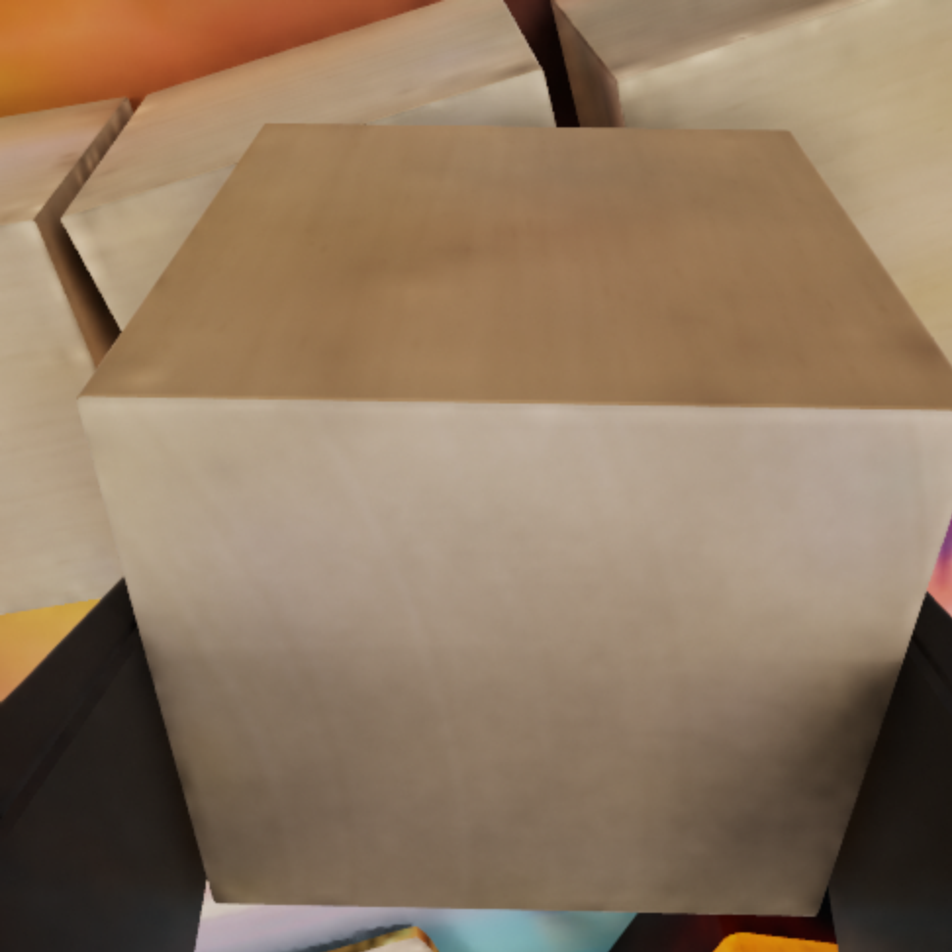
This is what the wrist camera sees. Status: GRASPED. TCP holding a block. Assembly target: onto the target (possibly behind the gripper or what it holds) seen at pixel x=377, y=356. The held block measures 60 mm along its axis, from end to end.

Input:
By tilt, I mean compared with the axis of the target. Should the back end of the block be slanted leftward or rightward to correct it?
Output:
It should be slanted rightward.

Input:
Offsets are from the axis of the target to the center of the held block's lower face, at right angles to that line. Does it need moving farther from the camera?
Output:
Yes.

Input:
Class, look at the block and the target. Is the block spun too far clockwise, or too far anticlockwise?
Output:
clockwise

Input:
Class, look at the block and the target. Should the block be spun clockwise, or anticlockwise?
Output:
anticlockwise

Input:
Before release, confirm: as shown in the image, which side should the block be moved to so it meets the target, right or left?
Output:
Left
